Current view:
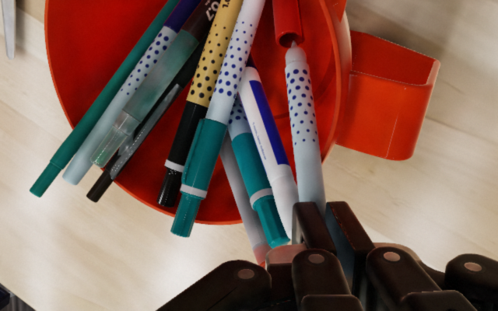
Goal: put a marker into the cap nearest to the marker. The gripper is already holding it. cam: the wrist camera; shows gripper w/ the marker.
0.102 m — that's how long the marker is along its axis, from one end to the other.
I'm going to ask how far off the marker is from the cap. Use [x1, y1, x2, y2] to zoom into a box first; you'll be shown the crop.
[250, 0, 350, 100]
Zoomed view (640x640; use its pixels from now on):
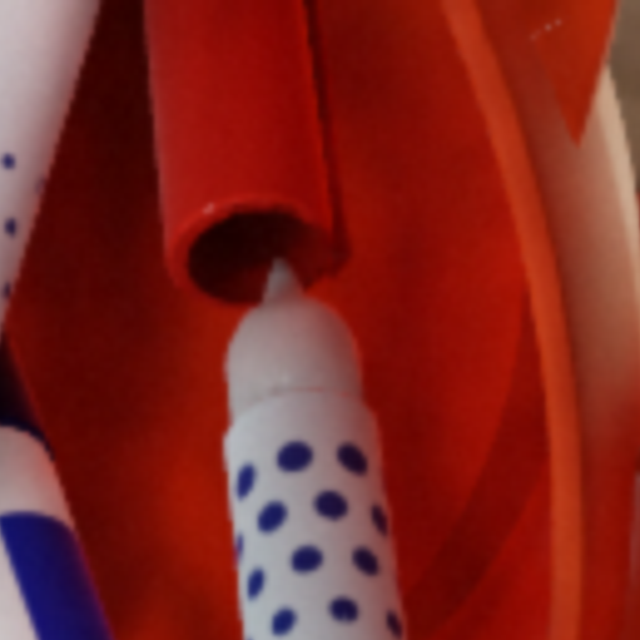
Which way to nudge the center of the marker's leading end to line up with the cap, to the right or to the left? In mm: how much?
Left, 2 mm
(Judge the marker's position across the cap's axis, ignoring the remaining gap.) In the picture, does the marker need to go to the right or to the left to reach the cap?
It needs to go to the left.
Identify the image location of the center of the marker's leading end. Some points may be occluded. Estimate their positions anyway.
(280, 262)
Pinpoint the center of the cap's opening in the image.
(254, 257)
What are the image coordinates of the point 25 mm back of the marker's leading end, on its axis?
(315, 562)
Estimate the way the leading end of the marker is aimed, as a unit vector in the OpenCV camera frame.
[-0.05, -0.88, 0.48]
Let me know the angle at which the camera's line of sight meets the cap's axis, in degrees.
49°
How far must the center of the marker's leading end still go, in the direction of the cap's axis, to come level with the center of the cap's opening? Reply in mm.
1 mm
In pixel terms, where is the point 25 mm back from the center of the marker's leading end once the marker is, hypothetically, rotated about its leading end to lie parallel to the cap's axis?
(315, 563)
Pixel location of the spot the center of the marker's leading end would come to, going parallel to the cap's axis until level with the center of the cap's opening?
(279, 252)
